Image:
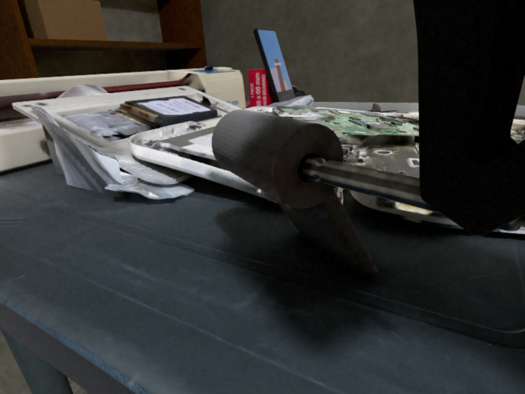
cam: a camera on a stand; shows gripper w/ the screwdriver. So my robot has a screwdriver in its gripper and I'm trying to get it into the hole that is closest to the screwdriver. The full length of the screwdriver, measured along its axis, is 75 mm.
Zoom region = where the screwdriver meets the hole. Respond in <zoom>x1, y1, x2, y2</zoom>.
<zoom>280, 100, 390, 210</zoom>
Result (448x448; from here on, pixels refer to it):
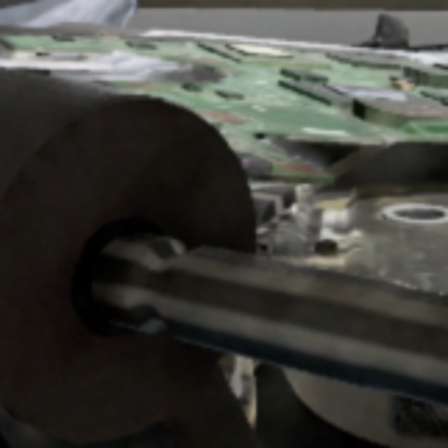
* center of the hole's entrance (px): (123, 277)
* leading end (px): (120, 277)
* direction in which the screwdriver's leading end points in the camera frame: [-0.55, -0.22, 0.81]
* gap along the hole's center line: 0.4 mm
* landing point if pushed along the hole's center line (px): (117, 275)
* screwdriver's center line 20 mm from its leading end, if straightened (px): (290, 341)
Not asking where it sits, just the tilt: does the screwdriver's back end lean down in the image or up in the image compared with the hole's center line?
up
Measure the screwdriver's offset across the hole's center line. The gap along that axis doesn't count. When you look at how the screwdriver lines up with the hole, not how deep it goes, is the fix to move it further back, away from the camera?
Yes
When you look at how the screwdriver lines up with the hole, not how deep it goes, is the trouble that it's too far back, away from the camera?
No
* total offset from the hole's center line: 0.7 mm
